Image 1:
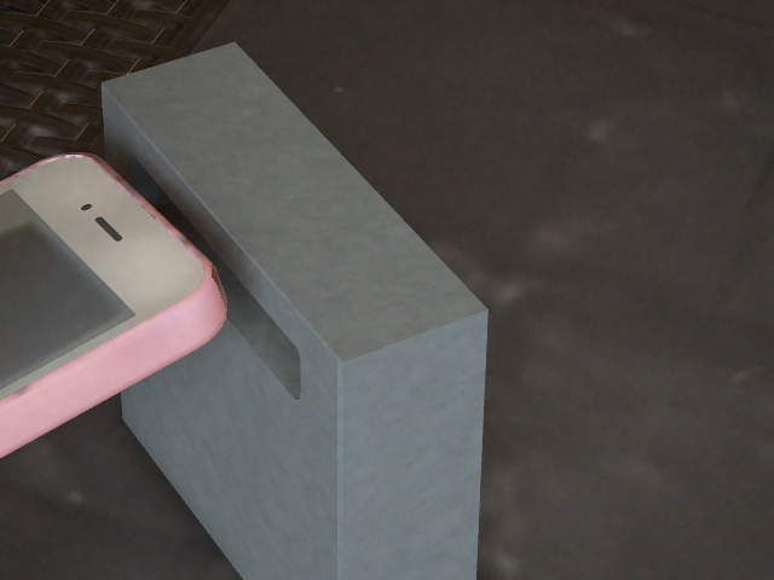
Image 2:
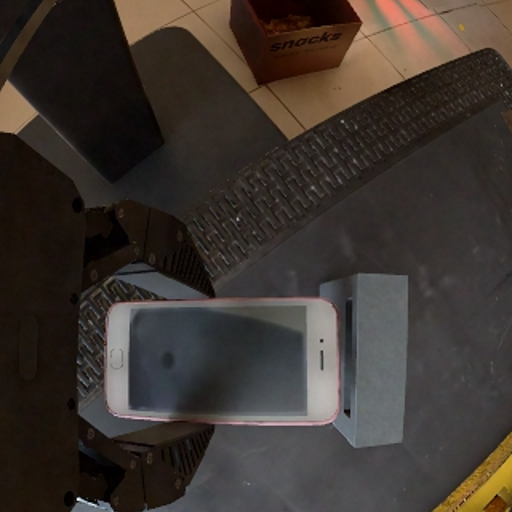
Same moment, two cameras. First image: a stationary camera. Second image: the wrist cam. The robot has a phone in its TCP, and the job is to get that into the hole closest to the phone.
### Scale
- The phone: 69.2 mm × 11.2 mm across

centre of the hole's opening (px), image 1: (212, 274)
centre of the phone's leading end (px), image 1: (162, 225)
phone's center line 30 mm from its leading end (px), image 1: (24, 300)
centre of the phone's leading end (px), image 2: (340, 360)
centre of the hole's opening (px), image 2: (348, 358)
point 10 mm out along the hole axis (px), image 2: (331, 359)
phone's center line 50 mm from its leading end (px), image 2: (248, 361)
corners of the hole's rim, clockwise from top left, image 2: (345, 298), (352, 298), (350, 419), (343, 413)
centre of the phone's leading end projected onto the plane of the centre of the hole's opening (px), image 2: (356, 359)
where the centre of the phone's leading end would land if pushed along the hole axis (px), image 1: (207, 210)

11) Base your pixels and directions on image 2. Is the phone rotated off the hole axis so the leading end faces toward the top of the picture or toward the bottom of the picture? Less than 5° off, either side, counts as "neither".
neither

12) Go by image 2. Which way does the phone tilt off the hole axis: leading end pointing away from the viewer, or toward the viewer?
toward

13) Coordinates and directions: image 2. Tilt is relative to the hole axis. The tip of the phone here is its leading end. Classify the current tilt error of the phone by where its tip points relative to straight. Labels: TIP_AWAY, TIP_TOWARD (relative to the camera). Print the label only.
TIP_TOWARD

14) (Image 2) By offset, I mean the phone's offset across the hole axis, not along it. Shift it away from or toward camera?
Away

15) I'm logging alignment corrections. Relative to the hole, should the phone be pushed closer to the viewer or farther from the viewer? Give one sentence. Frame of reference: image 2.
It should be pushed farther from the viewer.

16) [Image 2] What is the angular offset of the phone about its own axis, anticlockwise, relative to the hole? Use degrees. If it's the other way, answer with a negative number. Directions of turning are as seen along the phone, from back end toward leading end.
10

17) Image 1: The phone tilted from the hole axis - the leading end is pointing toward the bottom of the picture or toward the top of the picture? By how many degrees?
up, 10°

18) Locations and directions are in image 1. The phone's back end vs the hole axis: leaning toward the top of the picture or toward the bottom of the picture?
down
